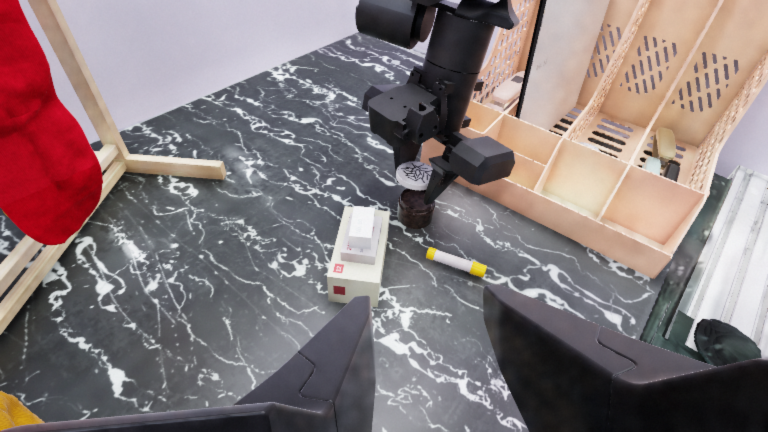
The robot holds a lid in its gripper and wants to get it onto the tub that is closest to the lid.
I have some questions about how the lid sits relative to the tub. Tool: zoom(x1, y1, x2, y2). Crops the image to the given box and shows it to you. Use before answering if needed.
zoom(350, 150, 450, 250)
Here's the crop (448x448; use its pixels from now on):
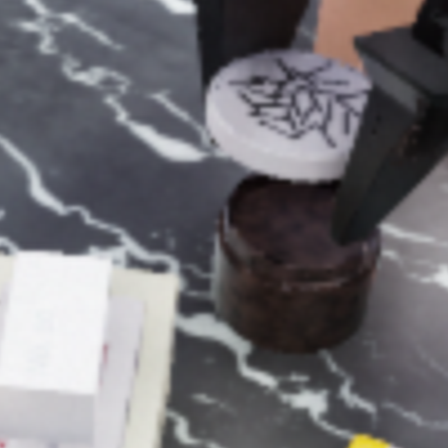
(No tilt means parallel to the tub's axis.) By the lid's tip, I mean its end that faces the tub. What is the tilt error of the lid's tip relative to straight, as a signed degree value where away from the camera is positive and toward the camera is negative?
-5°
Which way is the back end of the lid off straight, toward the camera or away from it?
Away from the camera, by 5°.
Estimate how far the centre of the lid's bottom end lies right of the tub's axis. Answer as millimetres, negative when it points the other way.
-5.0
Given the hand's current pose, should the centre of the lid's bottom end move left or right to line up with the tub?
Right
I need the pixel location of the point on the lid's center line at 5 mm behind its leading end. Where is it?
[298, 111]
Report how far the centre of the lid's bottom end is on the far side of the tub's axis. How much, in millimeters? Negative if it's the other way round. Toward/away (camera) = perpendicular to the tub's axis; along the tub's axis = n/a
3.9
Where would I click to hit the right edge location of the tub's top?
[379, 225]
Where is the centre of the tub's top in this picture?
[302, 214]
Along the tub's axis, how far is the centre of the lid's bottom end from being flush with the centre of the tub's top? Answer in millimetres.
27.3 mm
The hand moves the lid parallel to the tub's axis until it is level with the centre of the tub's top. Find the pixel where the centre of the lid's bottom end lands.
[285, 202]
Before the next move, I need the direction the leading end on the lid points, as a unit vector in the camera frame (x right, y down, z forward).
[-0.08, 0.75, 0.66]
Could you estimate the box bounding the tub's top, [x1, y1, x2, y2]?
[227, 164, 378, 268]
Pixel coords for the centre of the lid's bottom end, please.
[296, 126]
